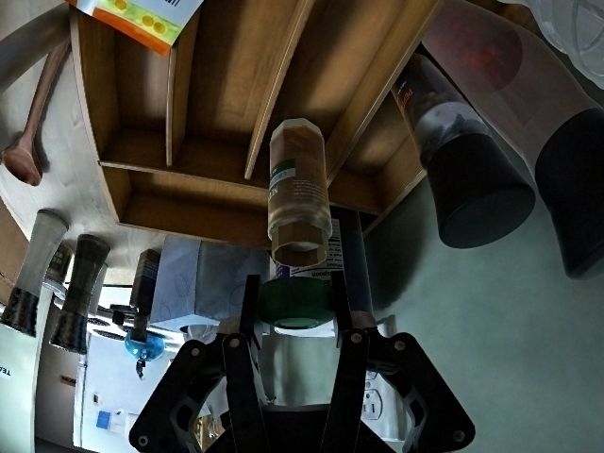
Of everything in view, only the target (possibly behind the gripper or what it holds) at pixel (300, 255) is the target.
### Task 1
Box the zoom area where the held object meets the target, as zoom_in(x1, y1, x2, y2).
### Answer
zoom_in(200, 200, 340, 340)
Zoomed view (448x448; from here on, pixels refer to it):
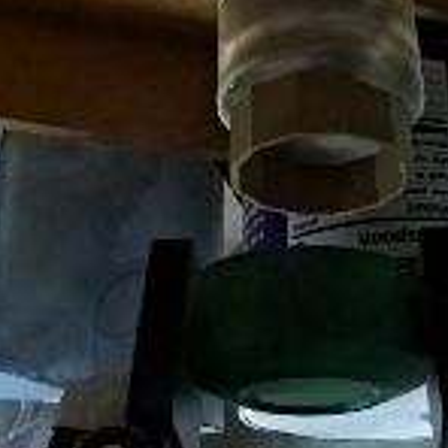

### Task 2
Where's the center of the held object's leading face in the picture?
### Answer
(308, 292)

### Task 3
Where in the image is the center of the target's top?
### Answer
(321, 178)

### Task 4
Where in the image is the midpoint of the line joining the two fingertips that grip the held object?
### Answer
(309, 262)

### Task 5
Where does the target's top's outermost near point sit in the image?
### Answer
(320, 131)

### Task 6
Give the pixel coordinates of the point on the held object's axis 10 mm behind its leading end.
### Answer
(309, 348)

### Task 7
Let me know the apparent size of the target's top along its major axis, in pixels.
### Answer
184 px

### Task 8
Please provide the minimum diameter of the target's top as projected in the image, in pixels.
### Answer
85 px

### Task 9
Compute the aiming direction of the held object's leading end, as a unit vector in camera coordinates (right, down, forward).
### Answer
[-0.02, -0.82, 0.57]

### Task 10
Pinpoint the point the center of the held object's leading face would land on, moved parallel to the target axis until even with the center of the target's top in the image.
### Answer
(306, 161)

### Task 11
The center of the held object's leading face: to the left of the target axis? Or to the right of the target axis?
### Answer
Left

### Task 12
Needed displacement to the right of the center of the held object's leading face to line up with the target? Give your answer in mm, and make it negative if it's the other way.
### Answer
2.7

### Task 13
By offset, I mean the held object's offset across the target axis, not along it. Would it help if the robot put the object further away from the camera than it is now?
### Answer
Yes

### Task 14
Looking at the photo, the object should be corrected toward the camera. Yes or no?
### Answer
No
